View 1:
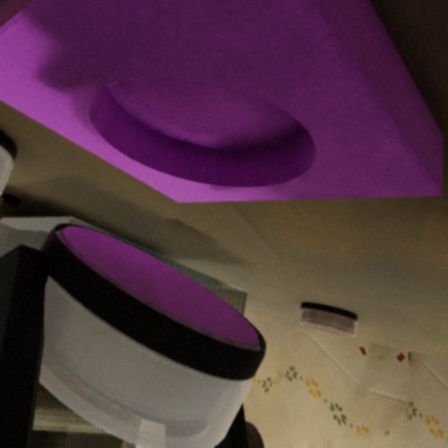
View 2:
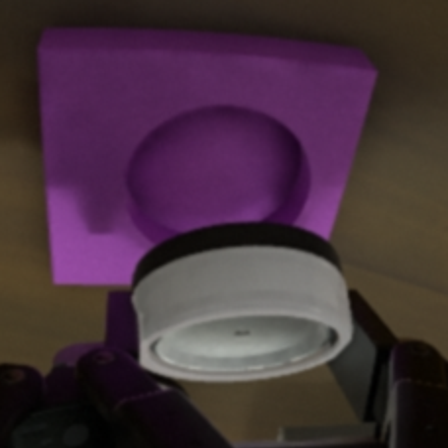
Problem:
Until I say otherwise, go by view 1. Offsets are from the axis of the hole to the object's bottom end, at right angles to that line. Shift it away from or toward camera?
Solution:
Toward
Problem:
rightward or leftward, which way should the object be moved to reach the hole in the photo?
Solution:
rightward
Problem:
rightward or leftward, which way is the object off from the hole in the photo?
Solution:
leftward
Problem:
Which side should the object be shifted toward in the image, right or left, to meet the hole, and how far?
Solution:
Right, 0.8 mm
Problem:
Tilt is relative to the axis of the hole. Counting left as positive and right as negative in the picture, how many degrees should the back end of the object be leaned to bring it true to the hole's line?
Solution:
-13.8°
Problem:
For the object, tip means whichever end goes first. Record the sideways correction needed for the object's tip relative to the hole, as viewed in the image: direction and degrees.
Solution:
Left, 13.8°
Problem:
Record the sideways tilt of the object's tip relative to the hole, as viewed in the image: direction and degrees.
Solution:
Right, 13.8°
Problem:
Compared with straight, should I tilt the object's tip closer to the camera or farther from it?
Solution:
Farther from the camera.
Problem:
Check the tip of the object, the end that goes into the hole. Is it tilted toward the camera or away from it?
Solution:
Toward the camera
